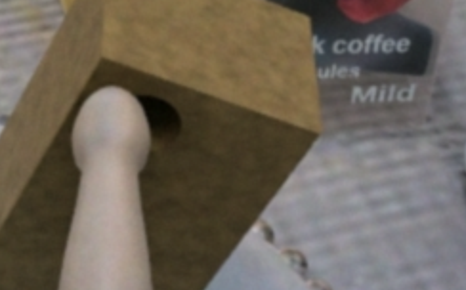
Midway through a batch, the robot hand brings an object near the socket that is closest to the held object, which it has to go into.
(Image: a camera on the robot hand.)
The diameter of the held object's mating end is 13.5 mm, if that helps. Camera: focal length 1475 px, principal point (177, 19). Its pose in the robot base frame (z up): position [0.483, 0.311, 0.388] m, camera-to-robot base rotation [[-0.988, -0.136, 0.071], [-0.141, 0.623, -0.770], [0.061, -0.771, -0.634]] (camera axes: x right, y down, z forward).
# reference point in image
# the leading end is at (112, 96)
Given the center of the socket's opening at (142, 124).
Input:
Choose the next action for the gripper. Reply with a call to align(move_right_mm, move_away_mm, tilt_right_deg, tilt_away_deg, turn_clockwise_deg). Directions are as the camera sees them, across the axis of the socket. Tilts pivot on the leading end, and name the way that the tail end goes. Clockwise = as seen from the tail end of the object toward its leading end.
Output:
align(5.5, 7.2, 0, 0, 0)
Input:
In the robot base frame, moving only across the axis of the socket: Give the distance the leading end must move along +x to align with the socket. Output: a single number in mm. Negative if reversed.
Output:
-5.5
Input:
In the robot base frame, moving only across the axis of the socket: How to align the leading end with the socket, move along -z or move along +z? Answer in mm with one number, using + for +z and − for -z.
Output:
-7.2
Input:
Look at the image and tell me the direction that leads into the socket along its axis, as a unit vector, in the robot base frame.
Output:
[0.14, -0.99, 0.00]
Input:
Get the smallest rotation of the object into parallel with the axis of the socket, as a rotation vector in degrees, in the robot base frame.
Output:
[0, 0, 0]
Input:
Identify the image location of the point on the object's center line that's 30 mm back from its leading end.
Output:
(108, 222)
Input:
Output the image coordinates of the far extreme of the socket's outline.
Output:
(141, 152)
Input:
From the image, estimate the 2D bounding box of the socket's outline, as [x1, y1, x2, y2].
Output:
[103, 95, 181, 152]
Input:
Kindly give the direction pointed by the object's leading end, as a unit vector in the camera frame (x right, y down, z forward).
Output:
[-0.01, -0.64, 0.77]
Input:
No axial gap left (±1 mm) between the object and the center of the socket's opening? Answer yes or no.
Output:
yes
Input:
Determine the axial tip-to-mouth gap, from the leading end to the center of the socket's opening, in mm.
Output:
0.7 mm
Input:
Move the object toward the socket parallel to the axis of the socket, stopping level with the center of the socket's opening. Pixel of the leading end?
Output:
(112, 93)
